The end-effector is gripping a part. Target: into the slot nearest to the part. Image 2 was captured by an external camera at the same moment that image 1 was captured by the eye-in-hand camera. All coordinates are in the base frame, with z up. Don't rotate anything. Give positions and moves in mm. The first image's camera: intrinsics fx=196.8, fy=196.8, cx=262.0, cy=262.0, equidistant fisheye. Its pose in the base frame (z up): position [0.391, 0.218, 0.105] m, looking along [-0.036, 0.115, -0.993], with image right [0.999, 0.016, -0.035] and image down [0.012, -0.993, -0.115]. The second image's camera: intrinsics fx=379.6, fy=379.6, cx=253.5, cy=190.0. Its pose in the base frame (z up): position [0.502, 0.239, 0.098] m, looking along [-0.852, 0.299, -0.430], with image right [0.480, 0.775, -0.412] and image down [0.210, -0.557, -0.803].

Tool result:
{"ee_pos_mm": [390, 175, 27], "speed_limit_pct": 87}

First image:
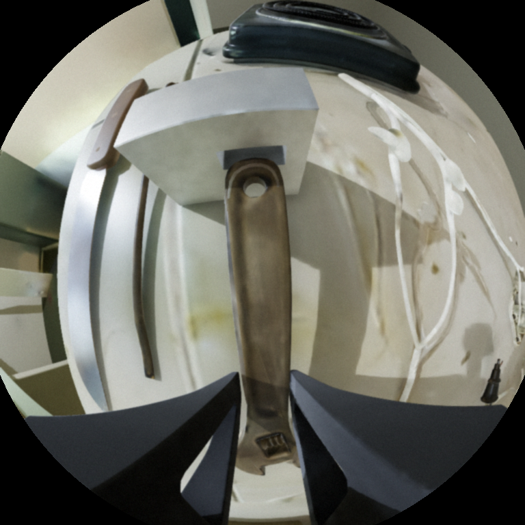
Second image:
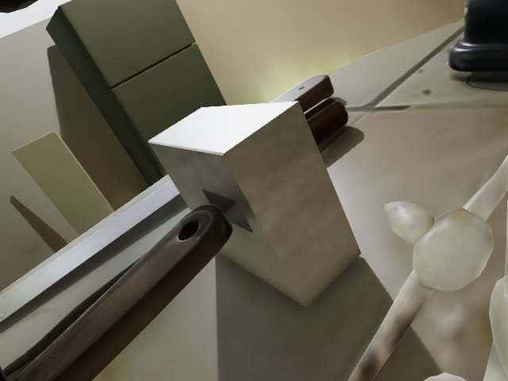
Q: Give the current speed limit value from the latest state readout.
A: 87%

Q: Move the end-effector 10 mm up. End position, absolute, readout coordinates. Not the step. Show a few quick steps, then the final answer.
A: Now at [390, 175, 27]
Move by [0, 0, 10]
x: 390 + 0 = 390
y: 175 + 0 = 175
z: 27 + 10 = 37
Answer: [390, 175, 37]

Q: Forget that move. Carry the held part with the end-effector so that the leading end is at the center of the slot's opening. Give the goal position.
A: [390, 177, 27]
